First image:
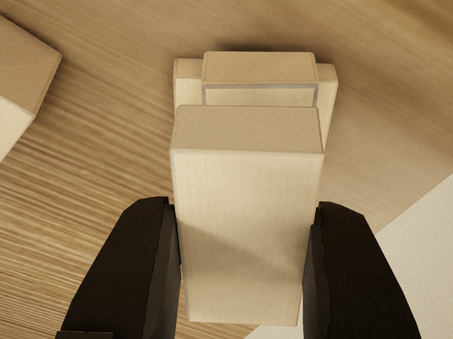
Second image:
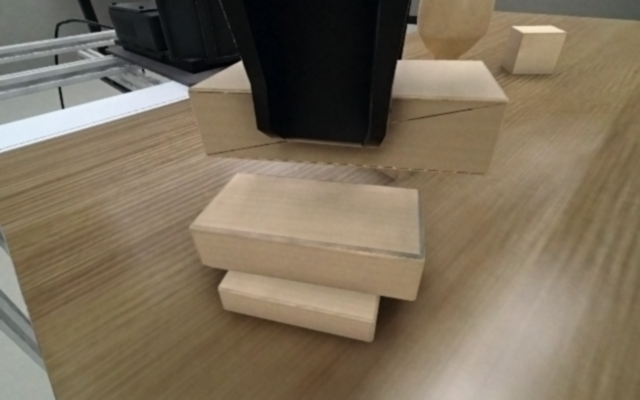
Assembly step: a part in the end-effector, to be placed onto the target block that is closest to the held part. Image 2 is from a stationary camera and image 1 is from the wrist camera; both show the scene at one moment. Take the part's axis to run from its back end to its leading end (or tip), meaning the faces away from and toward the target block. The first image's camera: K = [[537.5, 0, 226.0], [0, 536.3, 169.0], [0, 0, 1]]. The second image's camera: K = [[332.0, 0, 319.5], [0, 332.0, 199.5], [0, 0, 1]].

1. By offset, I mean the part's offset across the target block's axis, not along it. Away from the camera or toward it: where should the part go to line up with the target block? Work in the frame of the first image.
Away from it
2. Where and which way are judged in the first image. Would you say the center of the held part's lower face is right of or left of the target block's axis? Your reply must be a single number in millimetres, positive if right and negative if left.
-3
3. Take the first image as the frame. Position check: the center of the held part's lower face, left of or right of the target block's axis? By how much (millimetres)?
3 mm left
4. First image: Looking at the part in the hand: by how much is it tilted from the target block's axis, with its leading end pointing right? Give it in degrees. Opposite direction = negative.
1
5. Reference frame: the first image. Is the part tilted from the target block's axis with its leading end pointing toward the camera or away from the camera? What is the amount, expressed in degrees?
1 degree toward
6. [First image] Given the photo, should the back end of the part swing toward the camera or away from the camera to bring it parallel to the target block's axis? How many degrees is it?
1 degree toward
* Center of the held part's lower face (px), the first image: (244, 203)
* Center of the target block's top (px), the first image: (256, 174)
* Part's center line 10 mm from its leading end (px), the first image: (244, 235)
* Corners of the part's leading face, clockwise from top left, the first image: (176, 102), (318, 104), (294, 277), (192, 274)
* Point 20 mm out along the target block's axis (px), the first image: (258, 228)
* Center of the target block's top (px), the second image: (311, 206)
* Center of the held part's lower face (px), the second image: (345, 137)
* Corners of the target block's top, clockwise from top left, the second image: (233, 169), (423, 187), (426, 259), (185, 227)
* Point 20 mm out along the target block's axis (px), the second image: (306, 140)
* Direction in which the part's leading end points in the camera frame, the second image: [0.05, 0.81, 0.58]
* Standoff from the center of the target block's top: 20 mm
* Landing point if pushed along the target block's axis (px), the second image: (344, 201)
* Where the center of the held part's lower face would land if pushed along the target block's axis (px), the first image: (244, 150)
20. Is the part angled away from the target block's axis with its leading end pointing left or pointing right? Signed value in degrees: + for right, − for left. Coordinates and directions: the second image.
1
